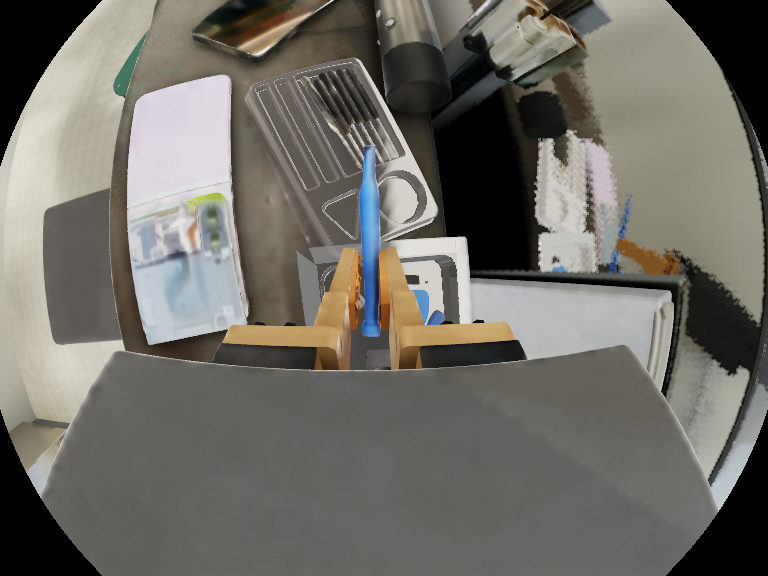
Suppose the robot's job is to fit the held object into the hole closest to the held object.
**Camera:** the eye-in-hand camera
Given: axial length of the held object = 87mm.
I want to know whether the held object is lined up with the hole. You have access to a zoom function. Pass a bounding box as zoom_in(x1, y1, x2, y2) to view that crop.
zoom_in(310, 270, 430, 390)
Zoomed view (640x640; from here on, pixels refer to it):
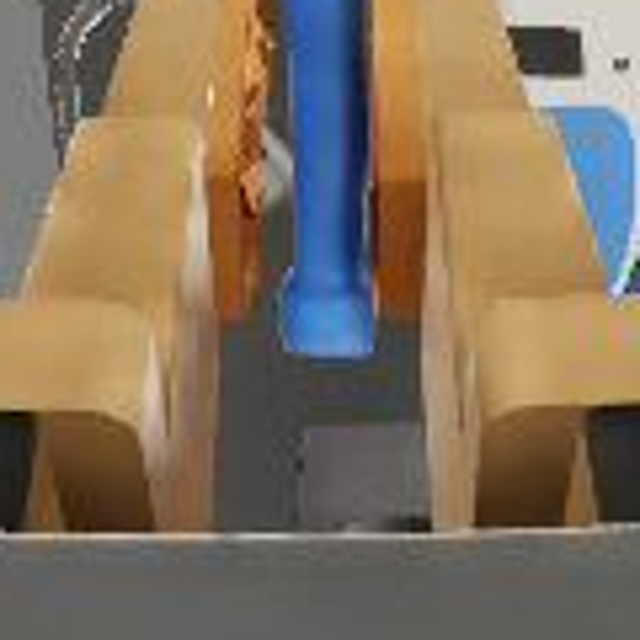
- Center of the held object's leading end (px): (328, 356)
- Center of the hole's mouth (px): (391, 532)
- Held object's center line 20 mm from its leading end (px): (323, 168)
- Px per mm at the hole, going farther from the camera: 5.9
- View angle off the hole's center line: 54.3°
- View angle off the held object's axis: 52.1°
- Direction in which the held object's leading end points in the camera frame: [0.00, 0.88, 0.47]
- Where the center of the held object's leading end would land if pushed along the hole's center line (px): (338, 536)
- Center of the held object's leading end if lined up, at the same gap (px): (384, 352)
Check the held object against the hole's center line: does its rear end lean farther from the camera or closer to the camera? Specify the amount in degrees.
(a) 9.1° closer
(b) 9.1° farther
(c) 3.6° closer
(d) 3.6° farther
a
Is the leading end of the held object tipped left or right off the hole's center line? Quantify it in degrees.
1.3° left
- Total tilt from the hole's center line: 9.2°
